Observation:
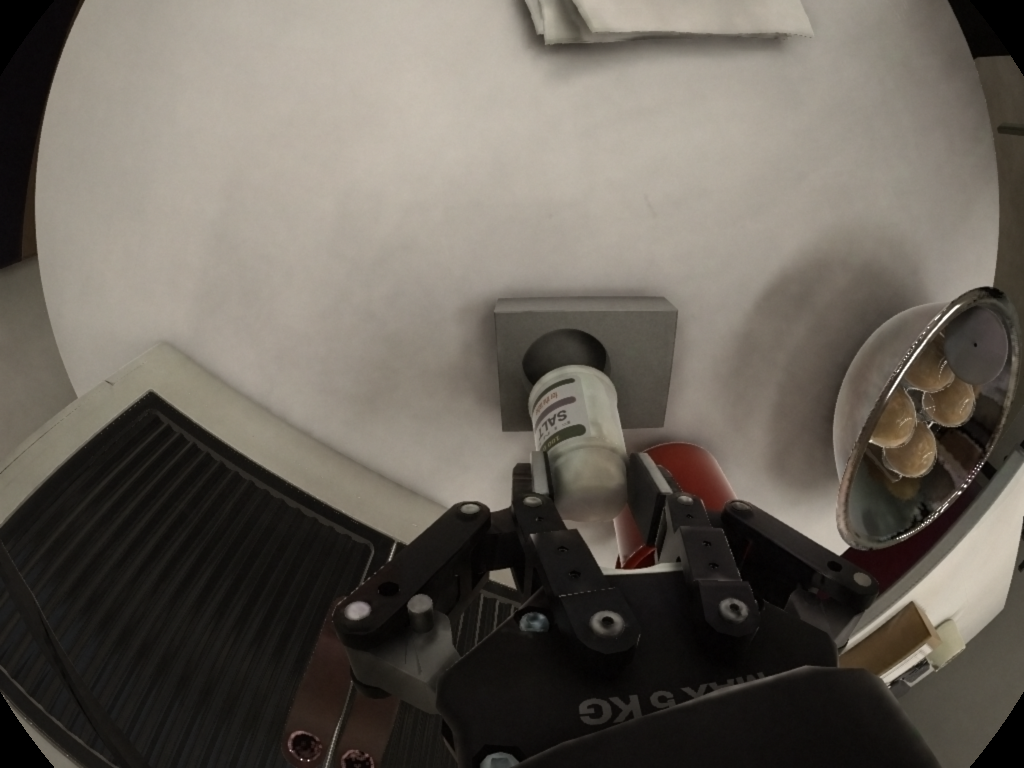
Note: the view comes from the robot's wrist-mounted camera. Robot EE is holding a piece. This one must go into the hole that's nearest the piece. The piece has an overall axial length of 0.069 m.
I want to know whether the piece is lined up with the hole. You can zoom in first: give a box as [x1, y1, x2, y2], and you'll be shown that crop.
[450, 290, 720, 560]
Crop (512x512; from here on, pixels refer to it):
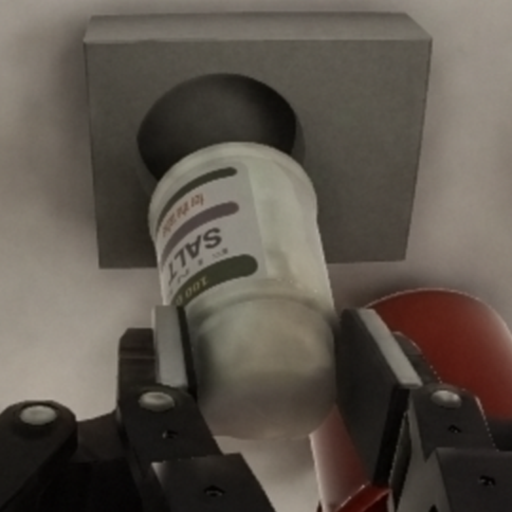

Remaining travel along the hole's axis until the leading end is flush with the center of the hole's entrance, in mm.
6 mm

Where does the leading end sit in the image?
(232, 211)

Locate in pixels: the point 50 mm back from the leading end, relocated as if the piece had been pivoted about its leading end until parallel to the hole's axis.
(250, 327)

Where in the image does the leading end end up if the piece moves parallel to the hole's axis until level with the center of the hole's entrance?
(230, 200)

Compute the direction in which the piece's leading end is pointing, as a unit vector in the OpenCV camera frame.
[-0.01, -0.57, 0.82]

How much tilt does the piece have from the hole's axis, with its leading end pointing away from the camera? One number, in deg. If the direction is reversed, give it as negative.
-8

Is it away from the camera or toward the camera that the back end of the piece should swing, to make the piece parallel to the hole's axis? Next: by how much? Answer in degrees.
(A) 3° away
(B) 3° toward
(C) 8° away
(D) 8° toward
D

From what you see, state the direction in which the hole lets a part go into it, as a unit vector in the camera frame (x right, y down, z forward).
[0.05, -0.45, 0.89]

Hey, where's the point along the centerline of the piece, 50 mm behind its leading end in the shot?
(259, 350)

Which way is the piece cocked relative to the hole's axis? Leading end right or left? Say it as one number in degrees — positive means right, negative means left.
-1

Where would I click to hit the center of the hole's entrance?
(220, 154)

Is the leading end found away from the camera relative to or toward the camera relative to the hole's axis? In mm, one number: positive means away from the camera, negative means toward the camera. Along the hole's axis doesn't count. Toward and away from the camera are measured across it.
14

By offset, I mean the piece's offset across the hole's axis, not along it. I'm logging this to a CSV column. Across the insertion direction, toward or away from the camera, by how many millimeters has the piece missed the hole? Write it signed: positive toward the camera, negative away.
-14
